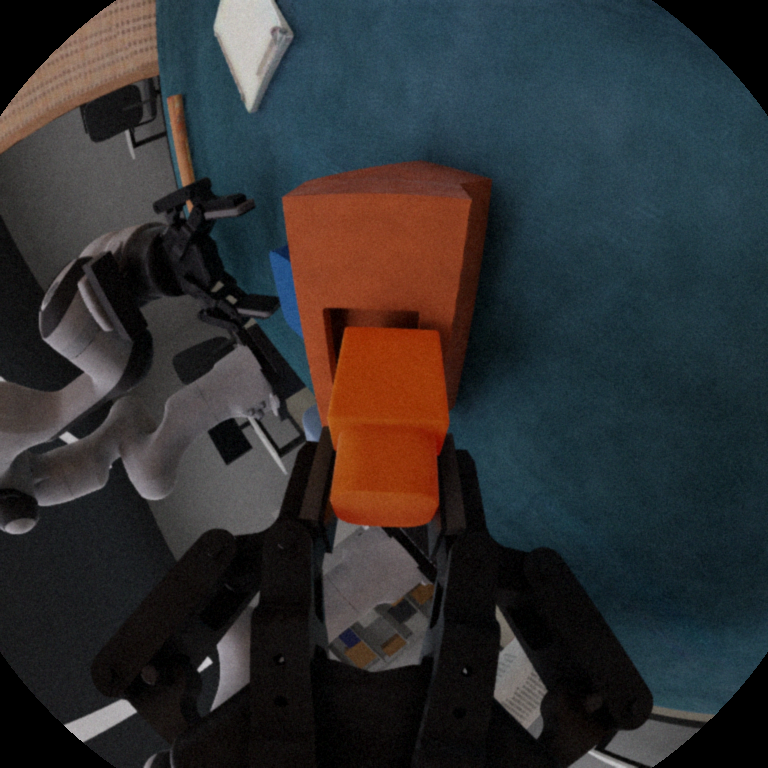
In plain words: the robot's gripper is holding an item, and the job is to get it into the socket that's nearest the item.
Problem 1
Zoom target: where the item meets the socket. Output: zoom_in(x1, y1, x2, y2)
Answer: zoom_in(170, 220, 570, 620)
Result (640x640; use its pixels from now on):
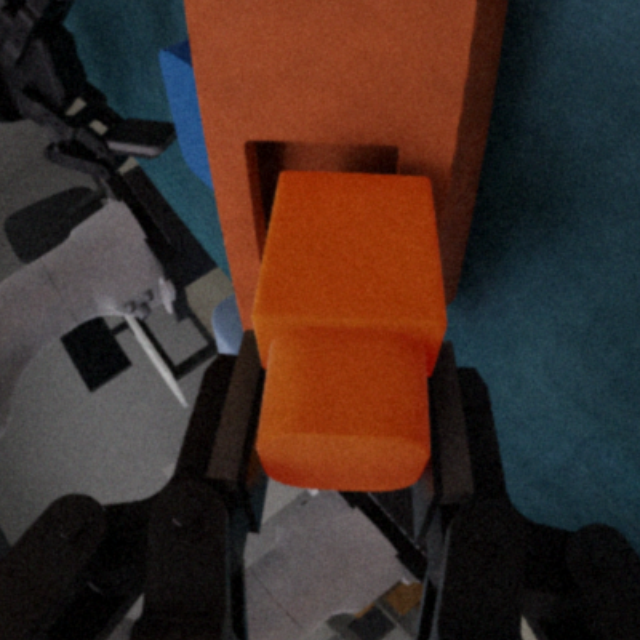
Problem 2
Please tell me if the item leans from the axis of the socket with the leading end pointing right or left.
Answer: Left
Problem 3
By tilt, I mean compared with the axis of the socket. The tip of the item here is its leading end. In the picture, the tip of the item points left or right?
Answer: left
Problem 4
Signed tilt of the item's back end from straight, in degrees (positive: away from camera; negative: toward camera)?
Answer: +2°
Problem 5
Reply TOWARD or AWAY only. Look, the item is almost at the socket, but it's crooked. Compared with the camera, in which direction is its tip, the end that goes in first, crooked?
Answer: TOWARD
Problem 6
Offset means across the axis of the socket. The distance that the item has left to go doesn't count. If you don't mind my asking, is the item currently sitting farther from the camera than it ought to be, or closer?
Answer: farther
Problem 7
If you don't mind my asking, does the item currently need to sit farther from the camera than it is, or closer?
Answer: closer
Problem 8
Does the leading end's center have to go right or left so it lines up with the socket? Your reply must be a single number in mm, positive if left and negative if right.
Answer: 7.4
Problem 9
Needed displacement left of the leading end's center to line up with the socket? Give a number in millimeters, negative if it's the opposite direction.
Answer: 7.4
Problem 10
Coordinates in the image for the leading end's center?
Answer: (350, 271)
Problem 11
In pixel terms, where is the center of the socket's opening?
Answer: (323, 251)
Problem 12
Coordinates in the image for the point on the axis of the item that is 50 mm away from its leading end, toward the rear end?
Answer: (342, 459)
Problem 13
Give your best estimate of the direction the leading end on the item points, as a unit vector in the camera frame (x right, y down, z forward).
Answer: [0.04, -0.74, 0.67]
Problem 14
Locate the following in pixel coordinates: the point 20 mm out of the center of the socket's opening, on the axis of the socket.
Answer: (316, 312)
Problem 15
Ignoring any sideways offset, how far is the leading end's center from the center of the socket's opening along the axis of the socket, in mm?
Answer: 4.4 mm
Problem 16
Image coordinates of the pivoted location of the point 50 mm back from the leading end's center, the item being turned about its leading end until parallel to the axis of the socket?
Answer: (336, 456)
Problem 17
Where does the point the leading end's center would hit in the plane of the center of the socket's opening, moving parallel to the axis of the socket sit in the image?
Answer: (351, 259)
